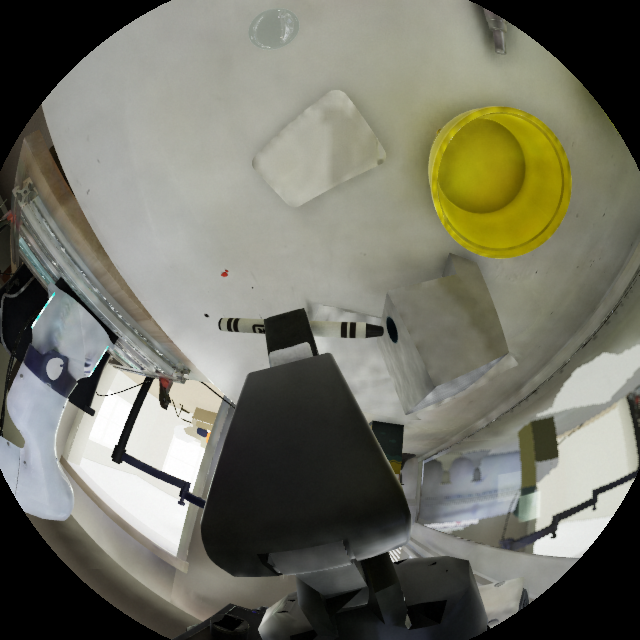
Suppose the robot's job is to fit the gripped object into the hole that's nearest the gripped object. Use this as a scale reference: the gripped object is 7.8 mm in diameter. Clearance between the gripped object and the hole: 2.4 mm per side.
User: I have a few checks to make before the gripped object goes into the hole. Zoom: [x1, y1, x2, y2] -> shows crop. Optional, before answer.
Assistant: [320, 290, 420, 390]
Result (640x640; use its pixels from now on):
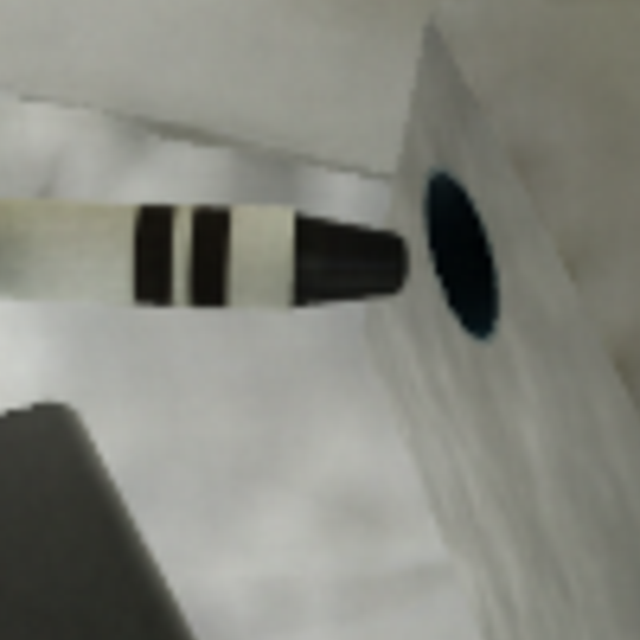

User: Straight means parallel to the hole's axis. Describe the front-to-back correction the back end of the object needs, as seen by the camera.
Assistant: Leaning toward the camera

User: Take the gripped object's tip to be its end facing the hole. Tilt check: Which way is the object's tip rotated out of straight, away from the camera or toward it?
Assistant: The tip is rotated 13° toward the camera.

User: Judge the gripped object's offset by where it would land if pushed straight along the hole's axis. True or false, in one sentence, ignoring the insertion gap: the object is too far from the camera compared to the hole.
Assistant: True, it is too far from the camera.

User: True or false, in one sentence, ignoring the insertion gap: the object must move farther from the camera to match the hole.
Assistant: False, it must not move farther from the camera.

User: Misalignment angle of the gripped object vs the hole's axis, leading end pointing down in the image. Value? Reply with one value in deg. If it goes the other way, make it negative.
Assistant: 18

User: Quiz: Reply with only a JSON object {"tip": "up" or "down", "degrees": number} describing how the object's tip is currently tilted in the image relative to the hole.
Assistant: {"tip": "down", "degrees": 18}
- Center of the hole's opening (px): x=460, y=256
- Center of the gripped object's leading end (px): x=406, y=264
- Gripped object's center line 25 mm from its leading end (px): x=79, y=252
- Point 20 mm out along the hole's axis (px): x=201, y=330
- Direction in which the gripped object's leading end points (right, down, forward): [0.98, 0.03, -0.19]
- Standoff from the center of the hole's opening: 2.5 mm
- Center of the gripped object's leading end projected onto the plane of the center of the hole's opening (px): x=436, y=255
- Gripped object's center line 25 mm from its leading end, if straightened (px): x=89, y=353
